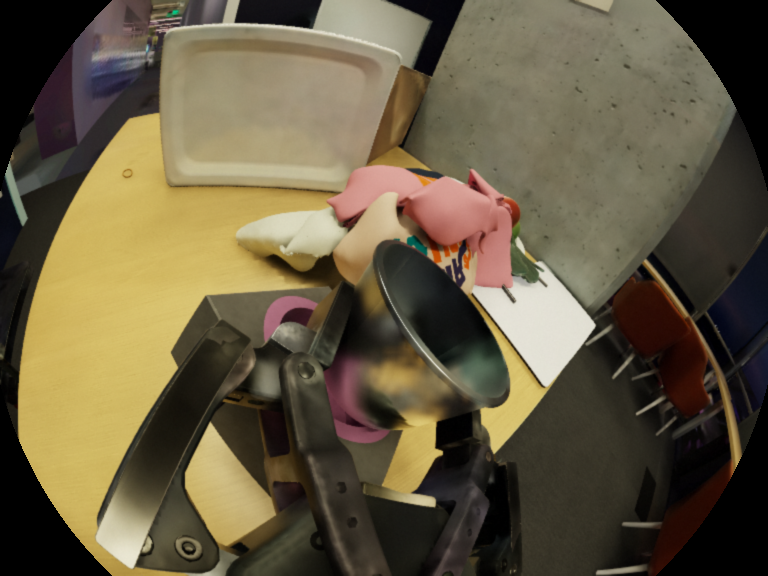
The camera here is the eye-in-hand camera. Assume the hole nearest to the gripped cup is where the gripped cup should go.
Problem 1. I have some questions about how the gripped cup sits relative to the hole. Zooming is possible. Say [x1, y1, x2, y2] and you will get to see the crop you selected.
[230, 250, 520, 540]
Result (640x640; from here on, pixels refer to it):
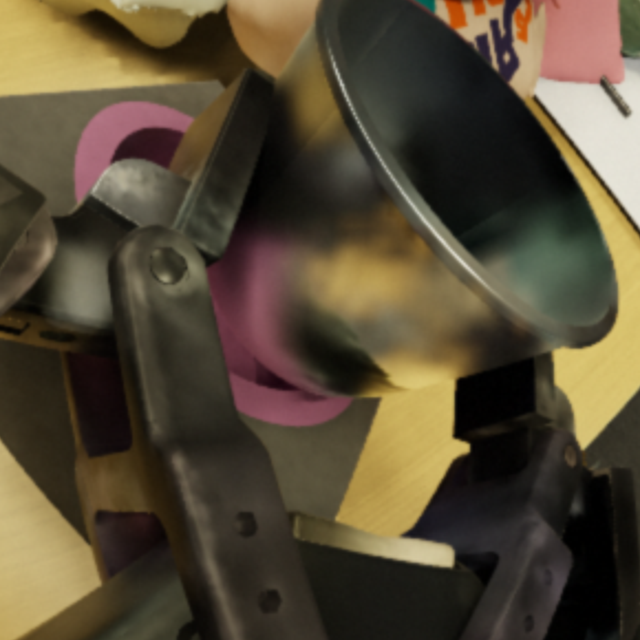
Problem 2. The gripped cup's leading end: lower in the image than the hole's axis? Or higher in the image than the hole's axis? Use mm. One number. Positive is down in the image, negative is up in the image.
14.8
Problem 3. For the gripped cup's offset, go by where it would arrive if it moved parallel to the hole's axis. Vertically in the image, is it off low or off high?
Low
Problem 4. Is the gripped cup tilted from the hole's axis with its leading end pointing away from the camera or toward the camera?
away
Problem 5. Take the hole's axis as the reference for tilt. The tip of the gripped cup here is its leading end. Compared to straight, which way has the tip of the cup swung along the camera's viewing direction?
Away from the camera
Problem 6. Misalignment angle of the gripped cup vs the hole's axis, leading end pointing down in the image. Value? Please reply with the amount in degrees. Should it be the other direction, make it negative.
0
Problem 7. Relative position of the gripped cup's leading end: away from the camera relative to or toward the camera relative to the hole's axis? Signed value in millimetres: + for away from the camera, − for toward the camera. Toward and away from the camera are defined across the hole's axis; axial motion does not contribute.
-1.1
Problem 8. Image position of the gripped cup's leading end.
(307, 278)
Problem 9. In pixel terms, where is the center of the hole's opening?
(236, 249)
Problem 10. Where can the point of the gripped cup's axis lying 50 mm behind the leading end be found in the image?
(483, 148)
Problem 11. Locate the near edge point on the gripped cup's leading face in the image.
(234, 341)
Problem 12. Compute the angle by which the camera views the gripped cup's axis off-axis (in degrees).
51°
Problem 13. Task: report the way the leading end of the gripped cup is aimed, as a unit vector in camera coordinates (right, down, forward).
[-0.66, 0.62, 0.42]
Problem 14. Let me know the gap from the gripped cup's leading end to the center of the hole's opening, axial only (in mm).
10.4 mm
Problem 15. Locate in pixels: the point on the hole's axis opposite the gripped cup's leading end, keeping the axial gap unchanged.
(267, 224)
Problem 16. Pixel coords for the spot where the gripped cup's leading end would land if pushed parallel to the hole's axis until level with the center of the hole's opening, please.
(274, 302)
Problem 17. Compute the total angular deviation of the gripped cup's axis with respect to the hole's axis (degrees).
13°
